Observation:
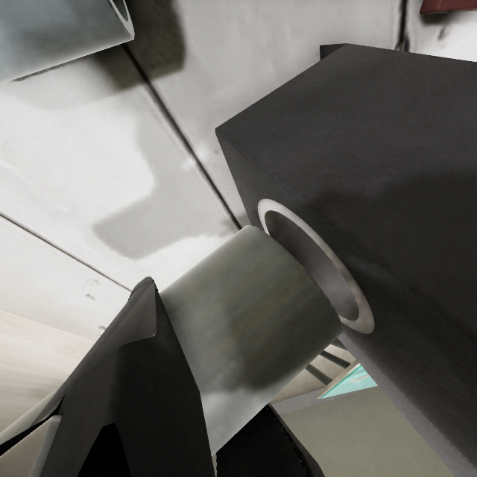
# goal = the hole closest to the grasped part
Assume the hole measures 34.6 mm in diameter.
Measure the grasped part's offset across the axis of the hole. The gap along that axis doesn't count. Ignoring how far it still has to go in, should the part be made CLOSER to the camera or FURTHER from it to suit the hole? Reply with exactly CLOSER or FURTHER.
FURTHER

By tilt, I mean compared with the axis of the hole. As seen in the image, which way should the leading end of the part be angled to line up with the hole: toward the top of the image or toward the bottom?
bottom

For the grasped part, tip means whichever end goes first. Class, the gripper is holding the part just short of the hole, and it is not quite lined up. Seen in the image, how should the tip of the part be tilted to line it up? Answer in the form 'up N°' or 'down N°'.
down 4°

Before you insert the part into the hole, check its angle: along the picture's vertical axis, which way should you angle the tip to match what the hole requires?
Down

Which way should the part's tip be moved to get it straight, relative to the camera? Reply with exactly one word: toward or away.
toward

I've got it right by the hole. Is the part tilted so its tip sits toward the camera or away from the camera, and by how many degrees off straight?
Tip away from the camera, 2°
